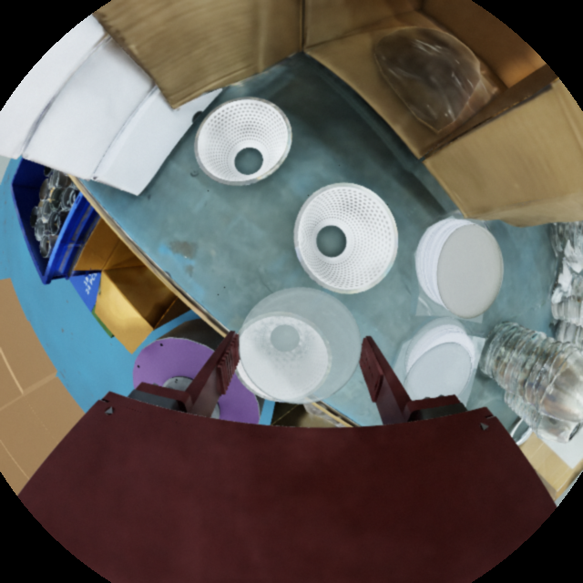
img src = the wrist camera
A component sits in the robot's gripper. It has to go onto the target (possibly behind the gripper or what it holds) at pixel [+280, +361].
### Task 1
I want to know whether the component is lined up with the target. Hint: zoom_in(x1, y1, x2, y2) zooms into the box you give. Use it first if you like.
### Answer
zoom_in(200, 200, 430, 430)
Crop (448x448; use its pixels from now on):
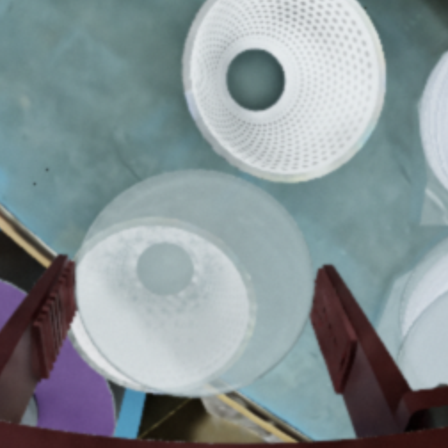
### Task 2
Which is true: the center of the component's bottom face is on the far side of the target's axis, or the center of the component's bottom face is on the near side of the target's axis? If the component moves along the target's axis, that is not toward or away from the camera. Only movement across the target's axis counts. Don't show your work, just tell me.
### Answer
near side
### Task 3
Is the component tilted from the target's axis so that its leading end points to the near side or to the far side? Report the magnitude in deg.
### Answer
6 degrees to the far side
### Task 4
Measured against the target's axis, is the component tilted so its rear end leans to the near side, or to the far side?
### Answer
near side
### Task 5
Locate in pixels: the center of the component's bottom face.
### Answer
x=194, y=290
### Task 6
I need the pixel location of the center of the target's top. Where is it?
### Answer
x=156, y=313
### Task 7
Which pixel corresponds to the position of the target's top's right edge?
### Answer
x=256, y=323
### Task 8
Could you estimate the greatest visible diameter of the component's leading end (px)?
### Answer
237
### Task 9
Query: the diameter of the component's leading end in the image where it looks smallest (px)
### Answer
224
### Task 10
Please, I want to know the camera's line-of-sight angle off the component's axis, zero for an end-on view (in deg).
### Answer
17
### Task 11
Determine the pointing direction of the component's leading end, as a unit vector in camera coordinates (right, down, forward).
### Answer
[0.04, -0.06, 1.00]
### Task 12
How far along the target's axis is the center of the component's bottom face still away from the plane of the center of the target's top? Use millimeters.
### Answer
11 mm
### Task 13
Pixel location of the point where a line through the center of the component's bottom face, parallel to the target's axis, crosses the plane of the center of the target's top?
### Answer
x=194, y=279
